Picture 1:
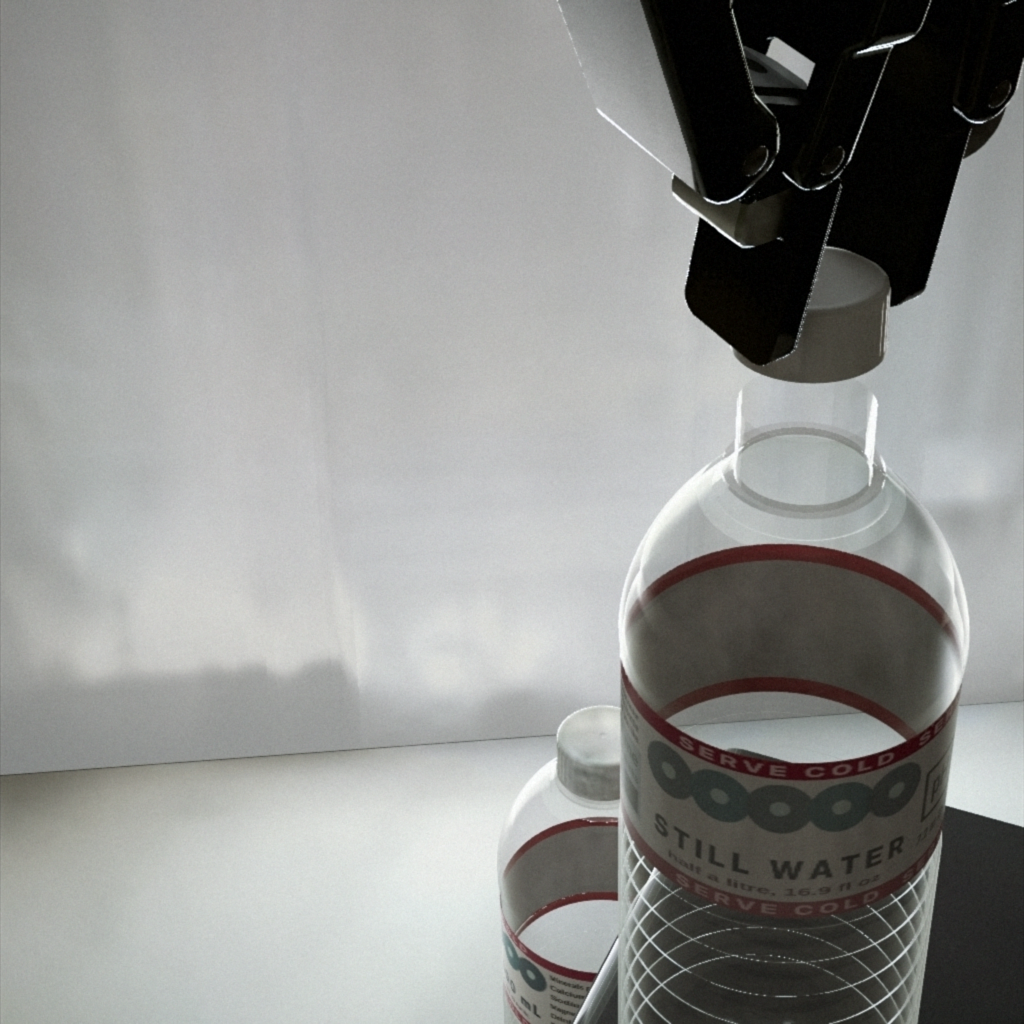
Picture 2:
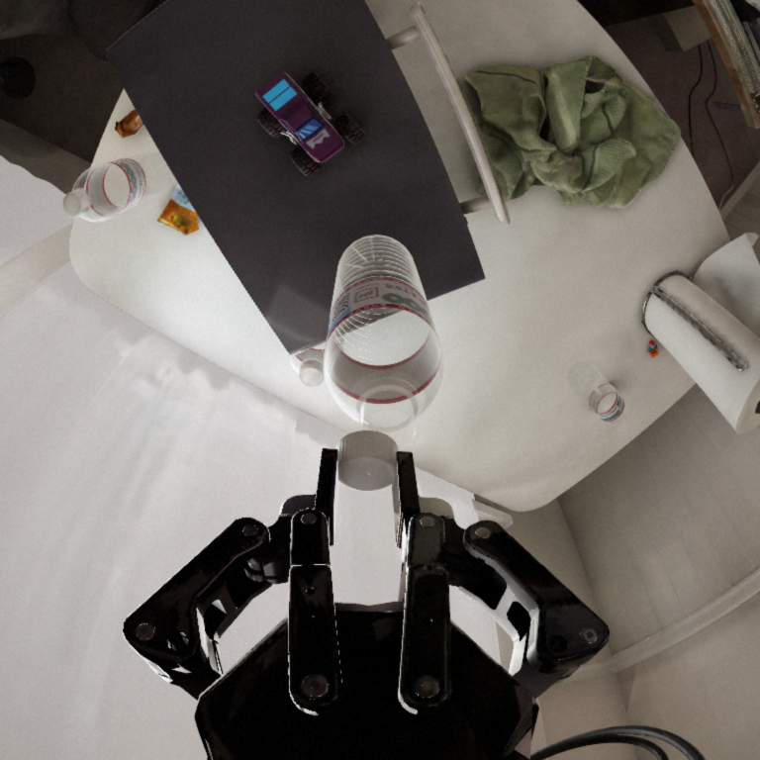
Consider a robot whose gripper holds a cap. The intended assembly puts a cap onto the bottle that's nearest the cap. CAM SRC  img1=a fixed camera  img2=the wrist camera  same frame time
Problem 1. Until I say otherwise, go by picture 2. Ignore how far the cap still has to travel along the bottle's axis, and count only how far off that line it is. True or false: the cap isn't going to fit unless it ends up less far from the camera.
True
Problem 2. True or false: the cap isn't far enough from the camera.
False
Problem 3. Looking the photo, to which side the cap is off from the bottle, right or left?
Left
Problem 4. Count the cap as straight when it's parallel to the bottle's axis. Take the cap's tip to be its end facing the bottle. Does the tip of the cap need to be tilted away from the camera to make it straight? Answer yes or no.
yes
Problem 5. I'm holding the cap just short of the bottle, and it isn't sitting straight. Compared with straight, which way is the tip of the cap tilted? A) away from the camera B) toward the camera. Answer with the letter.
B
